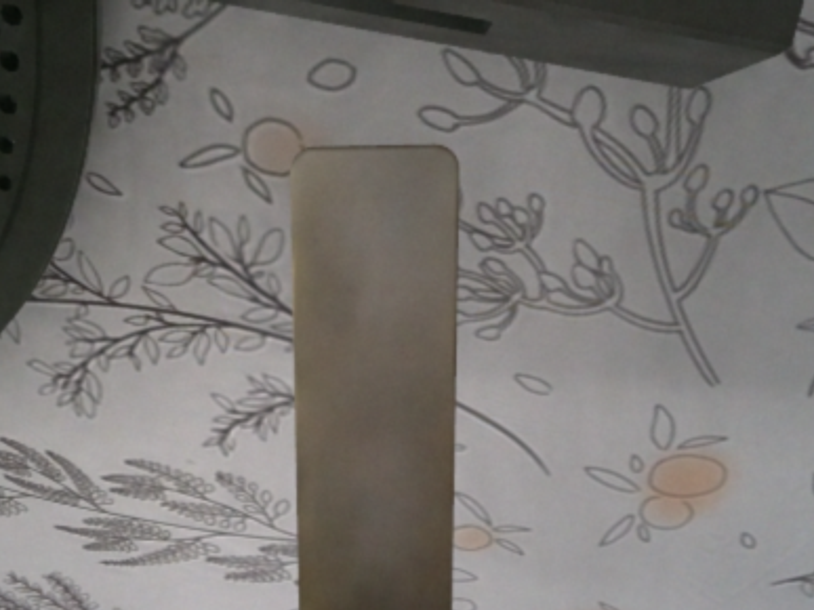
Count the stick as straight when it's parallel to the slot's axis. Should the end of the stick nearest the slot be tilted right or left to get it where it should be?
right
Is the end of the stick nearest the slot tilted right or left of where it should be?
left
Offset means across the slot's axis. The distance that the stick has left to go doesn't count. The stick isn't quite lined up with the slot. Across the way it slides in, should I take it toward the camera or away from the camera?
toward
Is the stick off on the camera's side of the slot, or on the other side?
the other side
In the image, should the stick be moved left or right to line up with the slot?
Left
